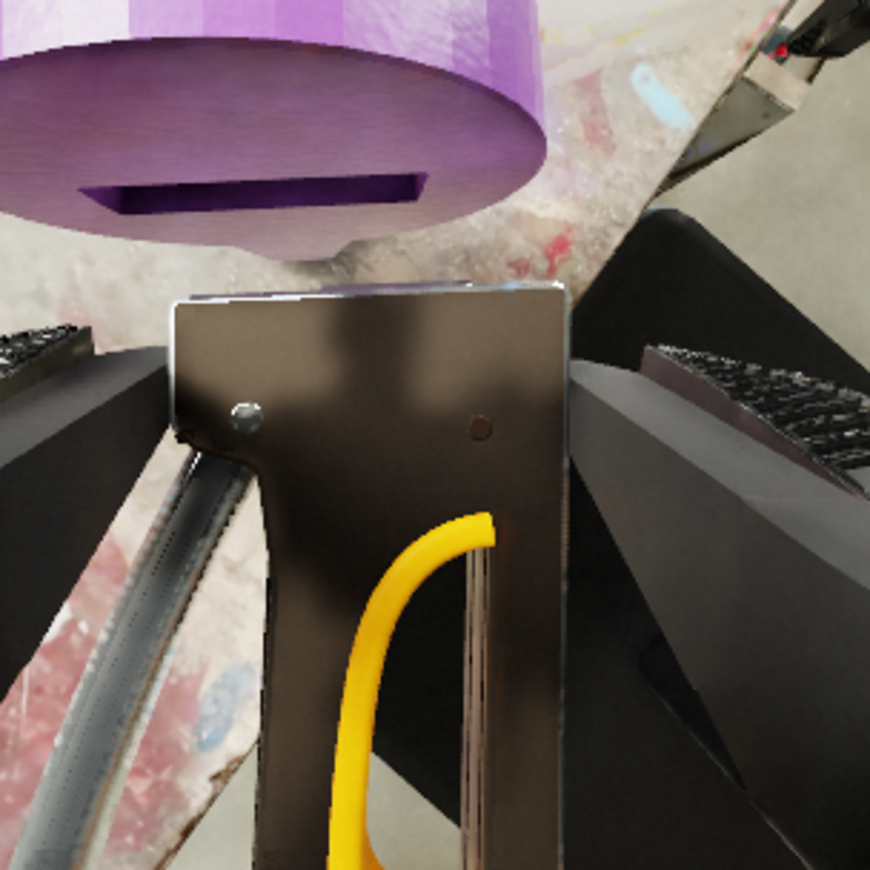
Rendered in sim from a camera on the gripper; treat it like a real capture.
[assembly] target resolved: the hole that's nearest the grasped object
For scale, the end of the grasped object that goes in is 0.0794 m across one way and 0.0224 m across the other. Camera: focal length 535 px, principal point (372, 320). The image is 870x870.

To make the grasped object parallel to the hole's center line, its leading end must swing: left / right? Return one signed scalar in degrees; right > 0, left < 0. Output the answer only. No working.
-1

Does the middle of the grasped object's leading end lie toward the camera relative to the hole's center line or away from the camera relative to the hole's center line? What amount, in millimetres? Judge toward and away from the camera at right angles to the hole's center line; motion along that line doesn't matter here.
Unclear from this view: probably between 33.0 mm toward and 22.0 mm toward. A closer look or another angle would help.

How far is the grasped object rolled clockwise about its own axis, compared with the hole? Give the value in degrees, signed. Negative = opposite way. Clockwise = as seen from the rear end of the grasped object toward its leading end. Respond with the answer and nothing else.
-1
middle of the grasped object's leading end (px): (369, 286)
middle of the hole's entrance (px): (262, 195)
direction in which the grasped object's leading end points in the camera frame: [-0.04, -1.00, 0.07]
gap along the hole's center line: 27.3 mm
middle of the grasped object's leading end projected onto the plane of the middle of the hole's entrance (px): (362, 161)
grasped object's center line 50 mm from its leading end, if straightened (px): (382, 523)
